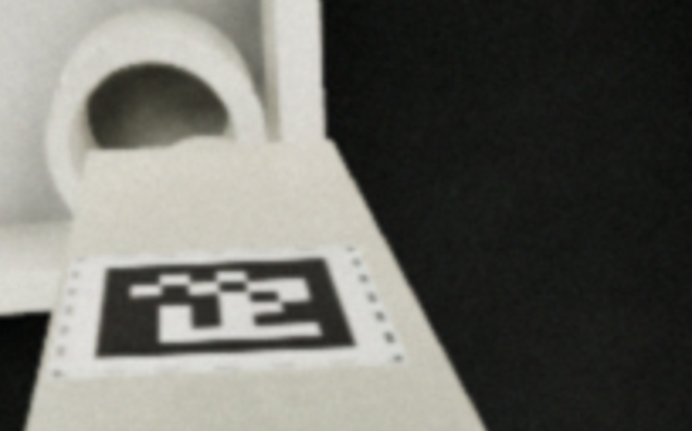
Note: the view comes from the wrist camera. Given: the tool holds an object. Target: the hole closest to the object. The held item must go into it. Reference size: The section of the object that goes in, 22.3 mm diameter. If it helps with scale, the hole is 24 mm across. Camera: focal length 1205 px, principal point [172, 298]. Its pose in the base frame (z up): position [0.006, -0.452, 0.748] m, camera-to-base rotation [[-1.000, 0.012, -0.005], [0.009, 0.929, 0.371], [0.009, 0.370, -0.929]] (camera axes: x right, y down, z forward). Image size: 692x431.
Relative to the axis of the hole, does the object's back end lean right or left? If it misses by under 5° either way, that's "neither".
neither
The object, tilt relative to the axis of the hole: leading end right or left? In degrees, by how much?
0°
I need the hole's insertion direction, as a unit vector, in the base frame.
[0.00, 0.00, -1.00]
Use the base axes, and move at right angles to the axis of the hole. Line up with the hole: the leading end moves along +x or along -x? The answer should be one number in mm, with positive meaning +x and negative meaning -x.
7.8
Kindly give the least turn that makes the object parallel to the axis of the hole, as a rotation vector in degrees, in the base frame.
[0, 0, 0]
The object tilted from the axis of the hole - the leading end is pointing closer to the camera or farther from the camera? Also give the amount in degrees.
0°
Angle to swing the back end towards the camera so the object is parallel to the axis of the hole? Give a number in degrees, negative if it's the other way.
0
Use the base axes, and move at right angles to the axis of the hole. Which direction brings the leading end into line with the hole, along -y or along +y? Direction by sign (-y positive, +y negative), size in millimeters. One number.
7.5
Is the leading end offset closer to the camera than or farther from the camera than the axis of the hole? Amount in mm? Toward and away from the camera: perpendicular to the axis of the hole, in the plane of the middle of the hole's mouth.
farther, 7.9 mm
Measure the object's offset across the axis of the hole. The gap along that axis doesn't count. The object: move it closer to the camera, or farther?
Closer
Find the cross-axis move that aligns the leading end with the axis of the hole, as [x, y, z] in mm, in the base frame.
[7.8, -7.5, 0.0]
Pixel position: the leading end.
[206, 200]
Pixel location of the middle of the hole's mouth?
[152, 144]
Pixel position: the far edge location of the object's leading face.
[209, 265]
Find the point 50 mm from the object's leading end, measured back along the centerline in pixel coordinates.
[222, 336]
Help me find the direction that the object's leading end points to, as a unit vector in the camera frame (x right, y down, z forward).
[-0.01, -0.37, 0.93]
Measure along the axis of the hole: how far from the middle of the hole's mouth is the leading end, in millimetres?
Unclear from nearly end-on: about 0 to 9 mm. A side view would settle it.
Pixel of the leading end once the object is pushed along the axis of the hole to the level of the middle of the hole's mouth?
[205, 193]
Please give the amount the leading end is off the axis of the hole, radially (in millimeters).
10.9 mm
